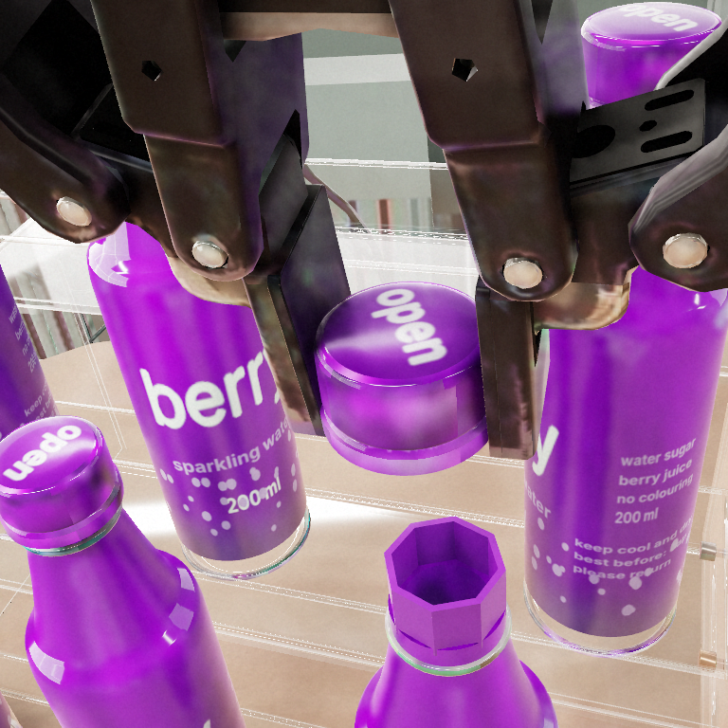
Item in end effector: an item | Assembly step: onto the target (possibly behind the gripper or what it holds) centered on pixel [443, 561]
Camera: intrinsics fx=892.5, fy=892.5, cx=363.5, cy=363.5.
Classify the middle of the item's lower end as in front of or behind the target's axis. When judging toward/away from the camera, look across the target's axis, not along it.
In front
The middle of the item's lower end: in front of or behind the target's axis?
In front
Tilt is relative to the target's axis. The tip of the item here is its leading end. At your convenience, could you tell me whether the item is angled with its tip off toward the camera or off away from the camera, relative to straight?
Away
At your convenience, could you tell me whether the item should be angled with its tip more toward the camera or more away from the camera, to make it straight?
Toward
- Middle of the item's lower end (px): (409, 411)
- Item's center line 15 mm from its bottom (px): (403, 339)
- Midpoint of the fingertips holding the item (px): (419, 397)
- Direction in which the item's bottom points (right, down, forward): [0.10, 0.77, 0.63]
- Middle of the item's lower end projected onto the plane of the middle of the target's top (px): (424, 573)
